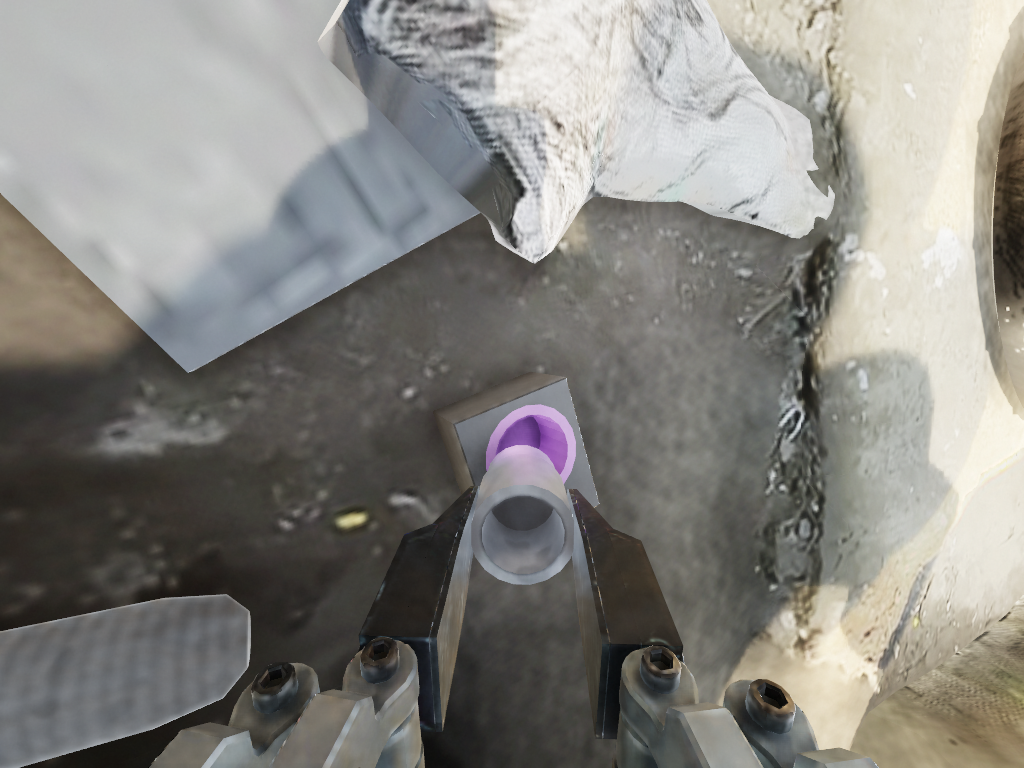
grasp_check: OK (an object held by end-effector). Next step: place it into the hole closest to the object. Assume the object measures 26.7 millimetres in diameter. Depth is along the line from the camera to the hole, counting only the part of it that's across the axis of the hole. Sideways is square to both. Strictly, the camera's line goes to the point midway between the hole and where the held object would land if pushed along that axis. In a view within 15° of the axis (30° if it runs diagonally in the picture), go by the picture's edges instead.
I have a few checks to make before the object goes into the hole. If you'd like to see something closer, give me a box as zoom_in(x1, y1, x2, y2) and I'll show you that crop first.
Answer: zoom_in(380, 290, 730, 640)
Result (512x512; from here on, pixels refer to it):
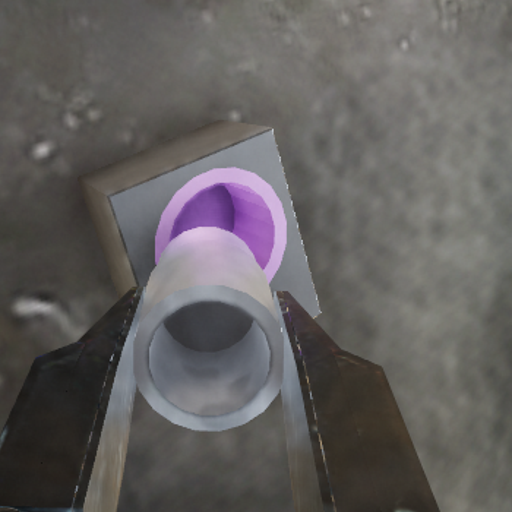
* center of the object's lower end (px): (207, 275)
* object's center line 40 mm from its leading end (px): (209, 359)
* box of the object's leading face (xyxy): [156, 226, 257, 323]
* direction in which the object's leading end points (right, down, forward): [0.01, -0.14, 0.99]
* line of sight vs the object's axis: 20°
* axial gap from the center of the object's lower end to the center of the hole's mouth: 13.0 mm
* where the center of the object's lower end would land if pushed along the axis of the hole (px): (184, 260)
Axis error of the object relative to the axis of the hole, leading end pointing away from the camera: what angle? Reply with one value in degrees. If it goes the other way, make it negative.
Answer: 20
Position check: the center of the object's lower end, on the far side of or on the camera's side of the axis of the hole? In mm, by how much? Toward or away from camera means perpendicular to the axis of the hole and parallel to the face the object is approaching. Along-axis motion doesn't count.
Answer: camera's side, 7.1 mm
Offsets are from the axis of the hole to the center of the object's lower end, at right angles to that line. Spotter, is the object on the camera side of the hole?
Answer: Yes
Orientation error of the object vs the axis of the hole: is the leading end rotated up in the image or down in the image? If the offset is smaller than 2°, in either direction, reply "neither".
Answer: up
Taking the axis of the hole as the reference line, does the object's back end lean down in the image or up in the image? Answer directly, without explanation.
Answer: down
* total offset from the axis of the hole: 11.8 mm
